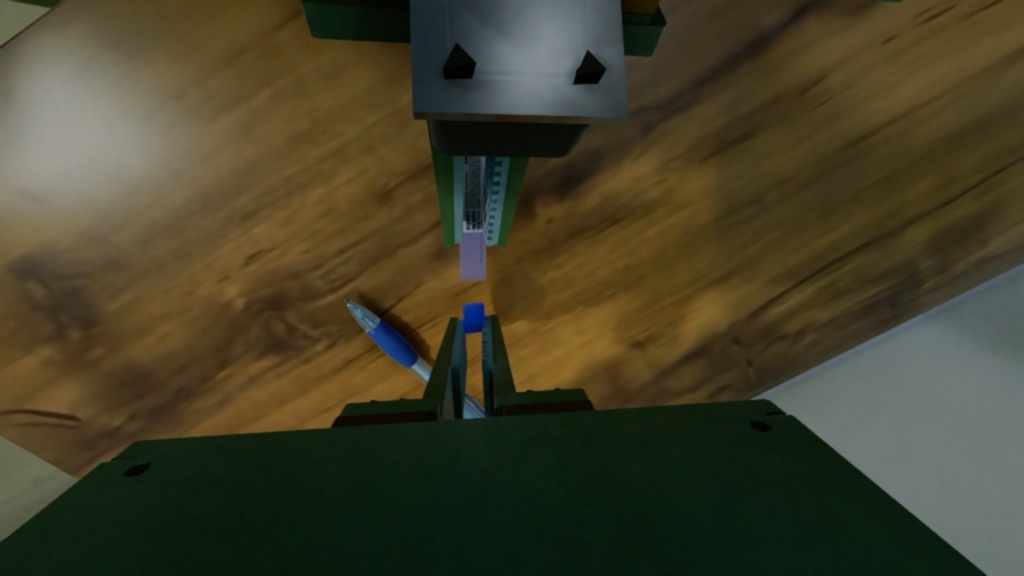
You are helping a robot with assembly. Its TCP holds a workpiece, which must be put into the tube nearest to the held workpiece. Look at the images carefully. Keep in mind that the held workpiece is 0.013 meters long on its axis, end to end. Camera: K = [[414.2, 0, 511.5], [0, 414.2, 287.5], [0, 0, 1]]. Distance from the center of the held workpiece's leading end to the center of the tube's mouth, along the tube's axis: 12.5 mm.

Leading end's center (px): (473, 304)
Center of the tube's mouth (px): (472, 278)
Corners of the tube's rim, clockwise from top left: (461, 277), (483, 276), (484, 280), (461, 281)
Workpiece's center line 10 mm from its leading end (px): (474, 325)
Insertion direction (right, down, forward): [0.04, -0.90, -0.44]
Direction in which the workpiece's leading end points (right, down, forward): [-0.02, -0.95, -0.31]
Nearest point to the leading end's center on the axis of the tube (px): (472, 304)
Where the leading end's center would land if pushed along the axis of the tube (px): (473, 278)
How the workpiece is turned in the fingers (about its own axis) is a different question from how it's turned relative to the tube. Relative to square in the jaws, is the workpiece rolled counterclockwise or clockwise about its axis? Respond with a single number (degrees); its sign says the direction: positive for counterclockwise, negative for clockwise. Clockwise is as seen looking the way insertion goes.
-10.0
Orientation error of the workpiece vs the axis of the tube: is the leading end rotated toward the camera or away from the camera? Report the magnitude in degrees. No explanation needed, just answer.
Away, 8.6°
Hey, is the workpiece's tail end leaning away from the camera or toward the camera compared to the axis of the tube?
Toward
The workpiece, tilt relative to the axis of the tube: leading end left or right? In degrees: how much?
Left, 2.7°
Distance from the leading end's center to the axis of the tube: 0 mm
